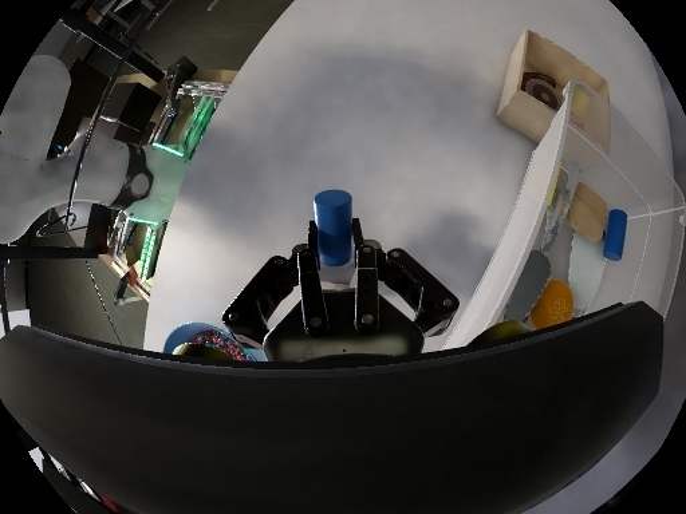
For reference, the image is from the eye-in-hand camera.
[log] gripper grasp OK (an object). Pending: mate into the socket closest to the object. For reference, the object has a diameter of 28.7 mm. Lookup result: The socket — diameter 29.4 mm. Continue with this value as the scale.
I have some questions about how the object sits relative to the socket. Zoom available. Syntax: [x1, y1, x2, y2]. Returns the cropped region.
[270, 160, 410, 300]
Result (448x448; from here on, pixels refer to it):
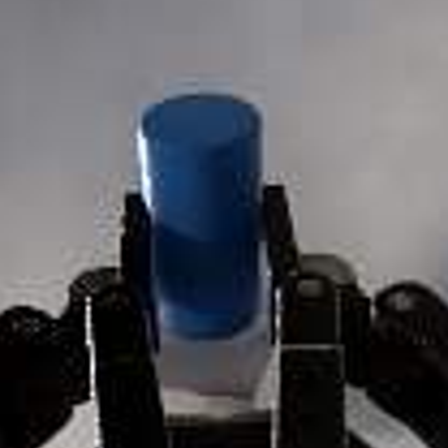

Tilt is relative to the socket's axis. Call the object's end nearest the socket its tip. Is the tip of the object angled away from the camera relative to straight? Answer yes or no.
yes

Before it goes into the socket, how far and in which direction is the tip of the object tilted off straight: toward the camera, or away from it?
13° away from the camera

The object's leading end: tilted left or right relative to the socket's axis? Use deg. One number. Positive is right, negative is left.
-1

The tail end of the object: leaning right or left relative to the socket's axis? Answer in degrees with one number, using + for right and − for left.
1

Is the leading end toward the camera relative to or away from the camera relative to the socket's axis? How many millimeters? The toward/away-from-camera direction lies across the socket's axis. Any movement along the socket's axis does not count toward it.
Hard to tell from this view: probably between 9.0 mm toward and 2.0 mm away. I'd look again from closer, or from another side.
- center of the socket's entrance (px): (210, 318)
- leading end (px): (209, 307)
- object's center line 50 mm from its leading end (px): (201, 146)
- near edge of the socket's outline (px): (212, 344)
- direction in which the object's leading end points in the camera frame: [0.02, 0.76, 0.65]
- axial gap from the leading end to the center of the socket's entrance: 5.7 mm
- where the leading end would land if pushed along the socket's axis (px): (211, 326)
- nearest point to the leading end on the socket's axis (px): (209, 300)
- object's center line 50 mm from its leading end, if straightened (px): (198, 129)
